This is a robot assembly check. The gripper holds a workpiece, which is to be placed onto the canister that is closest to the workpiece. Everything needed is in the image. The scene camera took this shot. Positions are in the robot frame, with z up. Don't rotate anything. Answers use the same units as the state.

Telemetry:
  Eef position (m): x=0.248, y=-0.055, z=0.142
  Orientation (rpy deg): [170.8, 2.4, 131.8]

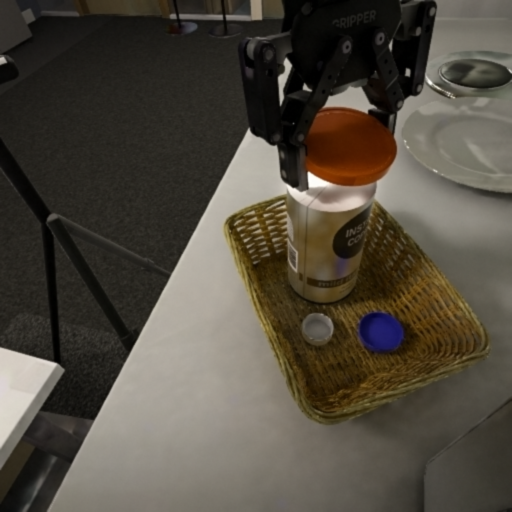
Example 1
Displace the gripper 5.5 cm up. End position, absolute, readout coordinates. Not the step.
x=0.248, y=-0.055, z=0.197

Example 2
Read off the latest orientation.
[170.8, 2.4, 131.8]
